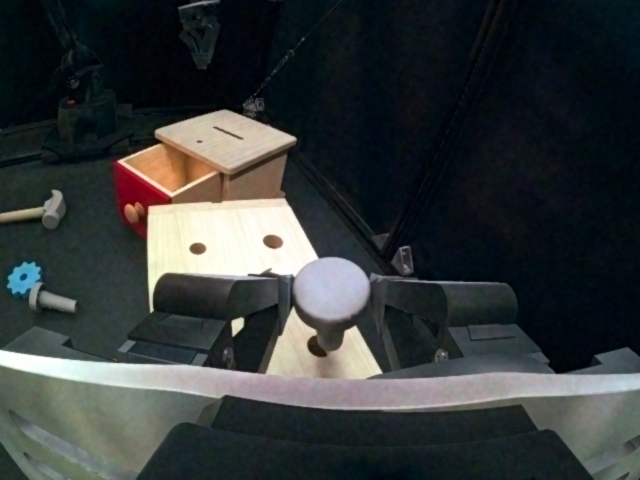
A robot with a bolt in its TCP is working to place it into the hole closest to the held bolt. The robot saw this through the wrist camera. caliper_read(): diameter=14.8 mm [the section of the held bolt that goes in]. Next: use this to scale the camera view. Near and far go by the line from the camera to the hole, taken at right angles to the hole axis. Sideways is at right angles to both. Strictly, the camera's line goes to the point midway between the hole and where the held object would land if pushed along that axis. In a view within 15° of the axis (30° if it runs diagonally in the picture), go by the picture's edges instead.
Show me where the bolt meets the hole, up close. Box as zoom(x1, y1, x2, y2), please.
zoom(290, 240, 410, 360)
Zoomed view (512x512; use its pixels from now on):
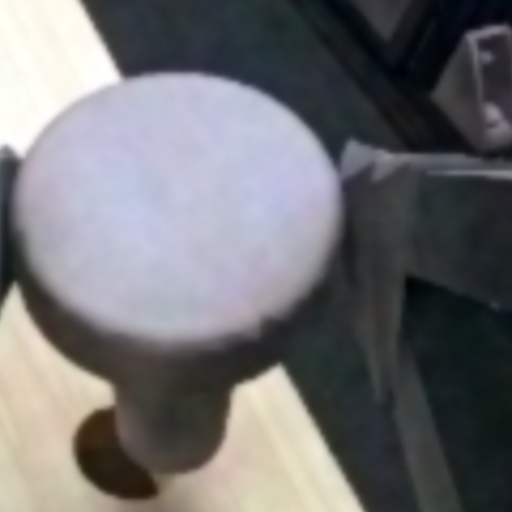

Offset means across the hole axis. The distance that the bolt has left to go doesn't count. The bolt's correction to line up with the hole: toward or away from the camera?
Away

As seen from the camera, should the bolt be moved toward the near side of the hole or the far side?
far

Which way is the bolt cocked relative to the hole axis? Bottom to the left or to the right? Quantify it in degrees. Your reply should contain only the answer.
11 degrees right

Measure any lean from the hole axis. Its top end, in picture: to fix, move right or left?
right

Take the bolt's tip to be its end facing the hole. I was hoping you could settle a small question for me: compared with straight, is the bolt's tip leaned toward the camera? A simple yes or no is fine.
No

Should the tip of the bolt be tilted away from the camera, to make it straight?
No

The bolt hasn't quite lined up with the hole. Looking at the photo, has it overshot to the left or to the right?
It has overshot to the right.

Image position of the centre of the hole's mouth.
(127, 452)

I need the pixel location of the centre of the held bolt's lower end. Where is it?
(171, 427)

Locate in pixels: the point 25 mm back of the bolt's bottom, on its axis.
(174, 340)

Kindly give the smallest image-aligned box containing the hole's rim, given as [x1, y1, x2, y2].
[73, 406, 180, 500]

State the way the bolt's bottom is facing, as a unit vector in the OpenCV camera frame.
[0.02, 0.68, 0.74]

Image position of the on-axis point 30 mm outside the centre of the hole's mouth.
(186, 334)

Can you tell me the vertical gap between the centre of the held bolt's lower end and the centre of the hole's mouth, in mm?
13

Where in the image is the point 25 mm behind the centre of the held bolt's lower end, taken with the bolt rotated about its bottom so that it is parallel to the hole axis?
(228, 320)

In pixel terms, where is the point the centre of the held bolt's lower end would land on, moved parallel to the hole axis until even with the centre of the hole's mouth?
(146, 474)

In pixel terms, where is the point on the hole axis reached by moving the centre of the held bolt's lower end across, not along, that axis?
(151, 404)

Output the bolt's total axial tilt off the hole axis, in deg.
17
